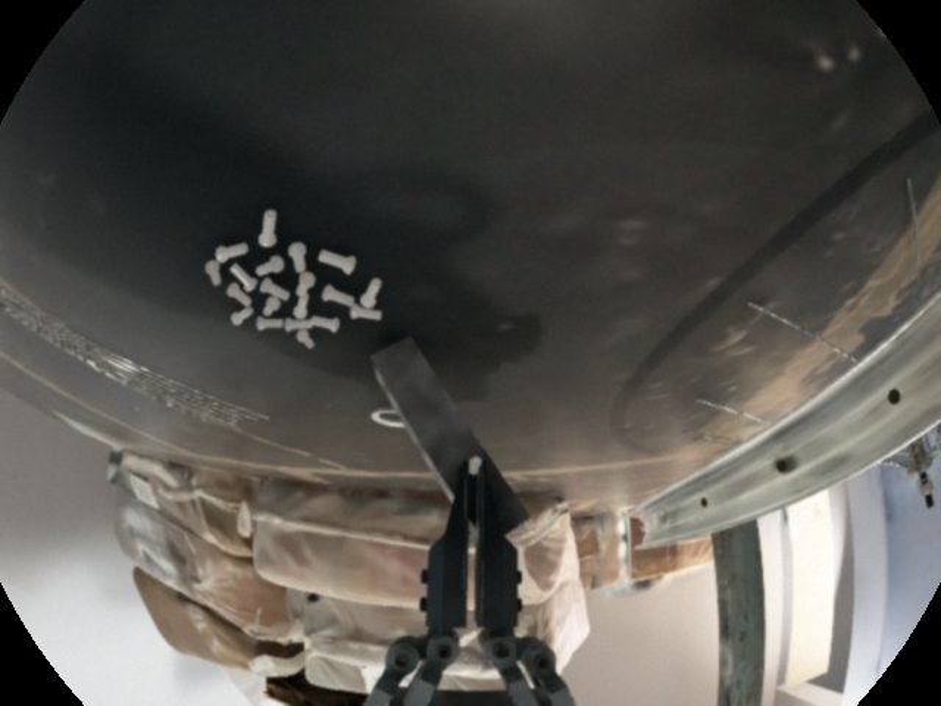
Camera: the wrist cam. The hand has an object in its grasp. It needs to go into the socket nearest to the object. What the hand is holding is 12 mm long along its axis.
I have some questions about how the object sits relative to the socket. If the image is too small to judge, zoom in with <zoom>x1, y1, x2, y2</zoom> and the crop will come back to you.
<zoom>410, 390, 560, 540</zoom>
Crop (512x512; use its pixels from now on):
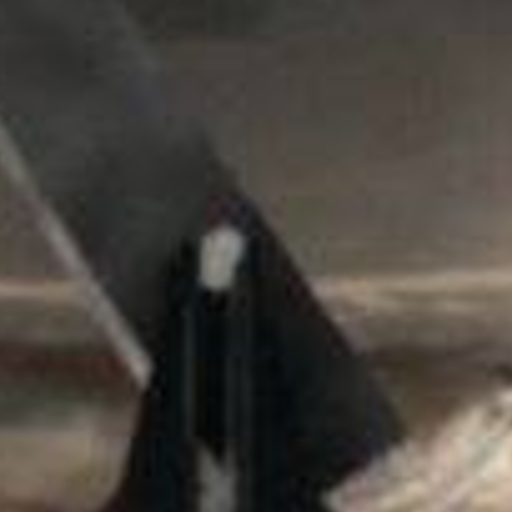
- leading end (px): x=214, y=264
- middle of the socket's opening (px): x=188, y=279
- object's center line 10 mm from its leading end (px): x=223, y=248
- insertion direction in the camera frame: [-0.11, 0.47, 0.88]
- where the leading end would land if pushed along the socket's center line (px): x=210, y=270
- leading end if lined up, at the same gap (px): x=191, y=273
